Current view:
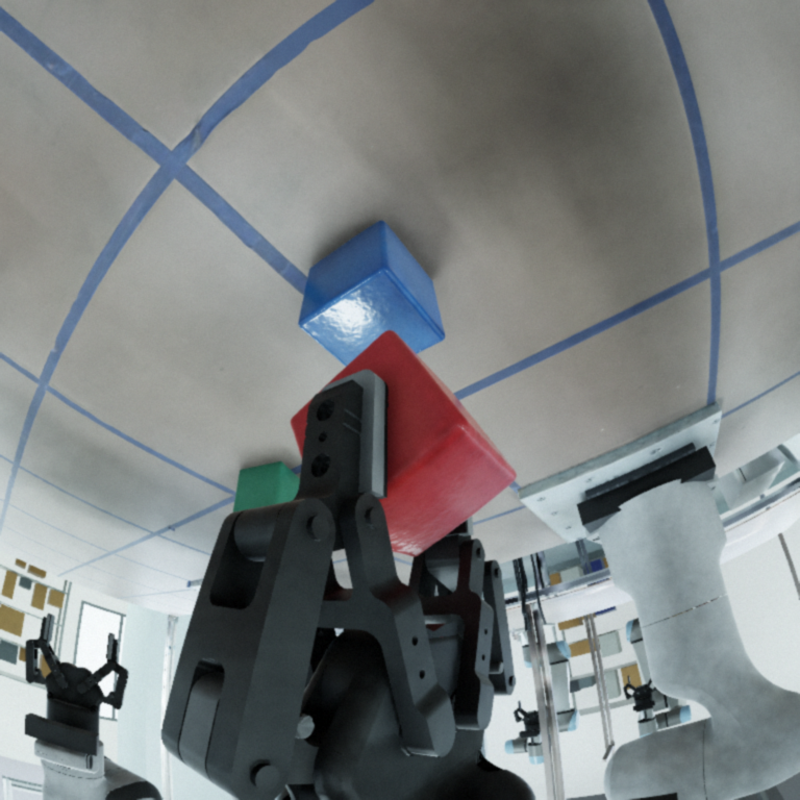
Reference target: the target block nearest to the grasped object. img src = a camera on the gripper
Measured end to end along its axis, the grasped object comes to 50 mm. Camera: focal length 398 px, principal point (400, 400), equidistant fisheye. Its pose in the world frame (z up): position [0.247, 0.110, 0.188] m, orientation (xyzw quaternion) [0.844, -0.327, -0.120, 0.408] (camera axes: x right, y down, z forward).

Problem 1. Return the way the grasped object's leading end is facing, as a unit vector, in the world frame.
[-0.35, 0.13, -0.93]

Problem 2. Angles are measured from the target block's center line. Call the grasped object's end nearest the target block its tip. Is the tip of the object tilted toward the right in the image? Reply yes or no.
no

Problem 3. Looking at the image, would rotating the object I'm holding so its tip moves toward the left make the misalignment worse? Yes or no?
Yes

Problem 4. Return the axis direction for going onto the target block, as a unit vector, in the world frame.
[0.00, 0.00, -1.00]

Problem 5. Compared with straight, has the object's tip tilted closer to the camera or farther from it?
Farther from the camera.

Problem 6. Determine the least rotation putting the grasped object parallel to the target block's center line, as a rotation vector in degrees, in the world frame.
[-8, -20, 0]
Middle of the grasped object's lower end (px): (375, 404)
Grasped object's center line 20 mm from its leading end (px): (396, 440)
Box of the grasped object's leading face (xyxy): [286, 324, 451, 464]
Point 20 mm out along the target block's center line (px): (374, 364)
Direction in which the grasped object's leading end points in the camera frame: [-0.41, -0.61, 0.67]
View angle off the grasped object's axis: 46°

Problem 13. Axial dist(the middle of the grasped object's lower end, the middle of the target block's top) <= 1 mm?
No
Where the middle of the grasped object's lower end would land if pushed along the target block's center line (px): (373, 333)
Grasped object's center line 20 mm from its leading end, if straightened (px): (376, 448)
